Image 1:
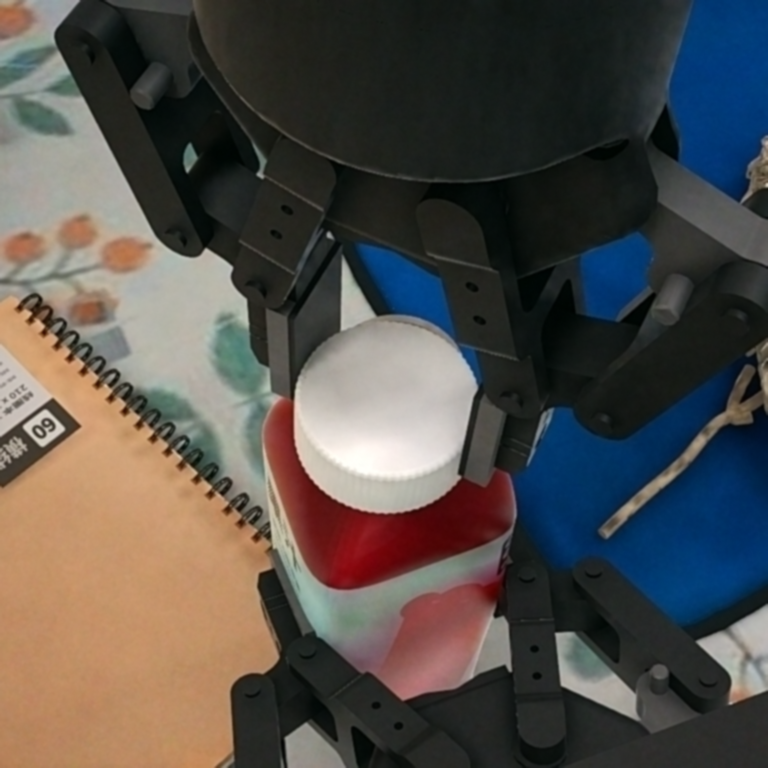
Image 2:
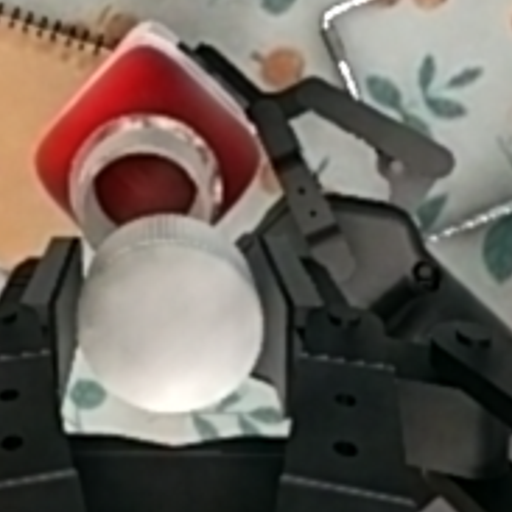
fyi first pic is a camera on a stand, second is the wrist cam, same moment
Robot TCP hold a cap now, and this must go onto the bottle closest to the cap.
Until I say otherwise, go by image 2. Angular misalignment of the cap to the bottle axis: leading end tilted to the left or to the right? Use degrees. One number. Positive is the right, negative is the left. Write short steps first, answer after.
Leading end at [168, 295]
10 mm back along its center line: [168, 315]
If it were straight, that would be at [168, 316]
The difference has a component of 0.3 px to the left
At about 4.49 px/mm, that's 0.3 / 4.49 = 0.1 mm
Its rear end leans asin(0.1 / 10) = 1° that way, so its leading end points to the right
Answer: 1
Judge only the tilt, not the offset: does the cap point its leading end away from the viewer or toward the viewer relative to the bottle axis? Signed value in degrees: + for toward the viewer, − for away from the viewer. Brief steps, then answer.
If it were straight, the cap would be seen about 27° from end-on
It's seen about 25° from end-on
Its rear end leans 27 - 25 = 2° toward the viewer, so its leading end points away from the viewer
Answer: -2
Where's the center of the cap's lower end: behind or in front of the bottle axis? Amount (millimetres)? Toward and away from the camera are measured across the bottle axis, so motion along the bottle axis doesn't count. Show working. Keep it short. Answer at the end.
Image 2: leading end at [168, 295], bottle at [143, 210]
Image 1: leading end at [384, 433], bottle at [397, 372]
Let g be the gap along the axis, d the offset away from image 2's camera, and s the offset to the right in image 2
s ≈ 6.2 mm
In image 2 it looks 19.8 mm out along the axis: 0.33 g + 0.94 d - 0.05 s = 19.8
In image 1 it looks -14.1 mm out along the axis: 0.51 g - 0.79 d - 0.33 s = -14.1
Solving: g = 6.2 mm, d = 19.2 mm
Answer: behind, 19.2 mm
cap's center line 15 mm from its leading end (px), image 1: [387, 399]
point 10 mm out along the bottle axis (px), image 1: [399, 350]
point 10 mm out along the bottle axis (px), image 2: [142, 224]
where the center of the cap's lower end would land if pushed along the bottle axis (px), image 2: [167, 284]
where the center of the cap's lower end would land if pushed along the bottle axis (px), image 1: [383, 446]
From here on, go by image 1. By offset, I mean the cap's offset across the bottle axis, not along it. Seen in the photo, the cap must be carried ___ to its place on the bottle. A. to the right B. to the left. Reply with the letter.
A
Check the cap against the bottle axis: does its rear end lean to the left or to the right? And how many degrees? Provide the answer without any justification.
0°
